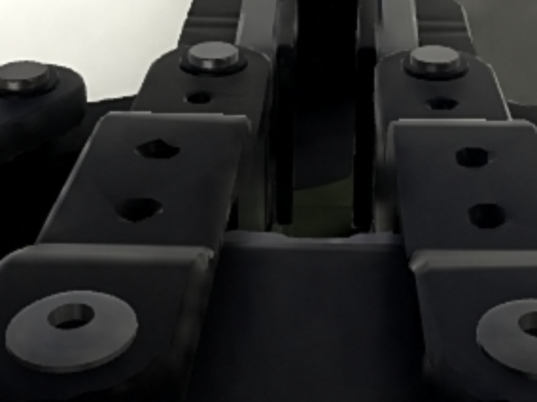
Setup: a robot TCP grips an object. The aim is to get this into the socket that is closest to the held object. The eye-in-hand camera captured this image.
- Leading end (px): x=317, y=185
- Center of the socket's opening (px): x=331, y=222
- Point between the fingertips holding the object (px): x=328, y=26
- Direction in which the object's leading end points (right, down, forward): [-0.03, 0.93, 0.36]
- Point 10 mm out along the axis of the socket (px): x=333, y=159
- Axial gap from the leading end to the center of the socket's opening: 1.6 mm
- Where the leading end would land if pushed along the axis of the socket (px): x=317, y=195
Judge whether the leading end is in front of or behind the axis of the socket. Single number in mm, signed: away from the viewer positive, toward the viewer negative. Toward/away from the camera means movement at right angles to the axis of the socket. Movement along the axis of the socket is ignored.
7.3
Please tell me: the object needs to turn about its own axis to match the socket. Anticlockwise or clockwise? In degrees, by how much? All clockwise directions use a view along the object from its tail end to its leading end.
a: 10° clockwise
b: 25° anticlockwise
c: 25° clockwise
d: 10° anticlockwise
c
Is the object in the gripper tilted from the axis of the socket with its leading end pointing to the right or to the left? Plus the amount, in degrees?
0°
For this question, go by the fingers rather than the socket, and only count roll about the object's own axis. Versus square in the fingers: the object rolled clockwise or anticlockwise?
Anticlockwise
